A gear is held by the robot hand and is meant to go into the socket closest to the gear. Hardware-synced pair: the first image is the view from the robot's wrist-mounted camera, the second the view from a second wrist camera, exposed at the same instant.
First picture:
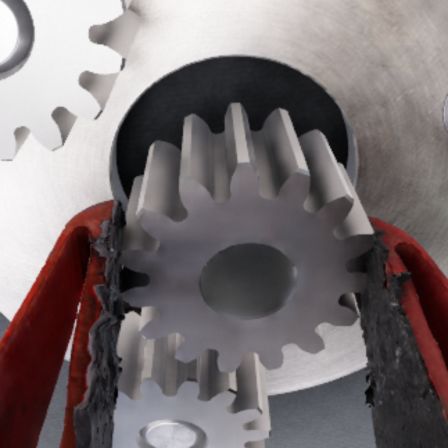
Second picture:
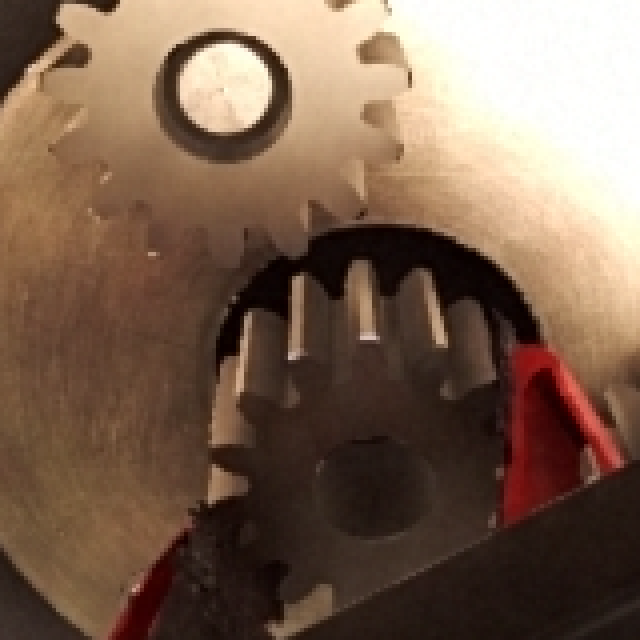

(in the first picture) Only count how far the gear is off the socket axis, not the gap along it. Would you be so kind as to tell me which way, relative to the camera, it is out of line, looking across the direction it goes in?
Away from the camera
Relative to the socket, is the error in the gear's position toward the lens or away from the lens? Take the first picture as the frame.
Away from the lens
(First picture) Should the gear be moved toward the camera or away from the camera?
toward the camera
